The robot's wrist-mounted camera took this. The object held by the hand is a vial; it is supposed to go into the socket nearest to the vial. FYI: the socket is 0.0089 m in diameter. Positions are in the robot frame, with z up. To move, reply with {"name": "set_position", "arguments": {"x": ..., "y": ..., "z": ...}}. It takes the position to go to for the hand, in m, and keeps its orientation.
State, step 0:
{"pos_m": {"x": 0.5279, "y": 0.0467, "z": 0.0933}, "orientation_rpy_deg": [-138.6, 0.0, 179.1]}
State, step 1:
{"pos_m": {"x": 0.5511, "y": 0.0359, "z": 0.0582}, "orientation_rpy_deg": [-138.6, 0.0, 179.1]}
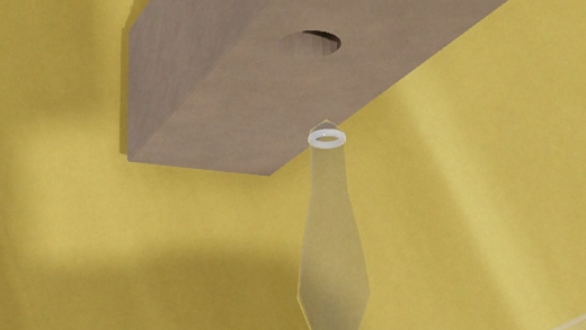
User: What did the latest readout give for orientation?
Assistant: [-138.6, 0.0, 179.1]
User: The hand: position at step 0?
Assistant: {"x": 0.5279, "y": 0.0467, "z": 0.0933}
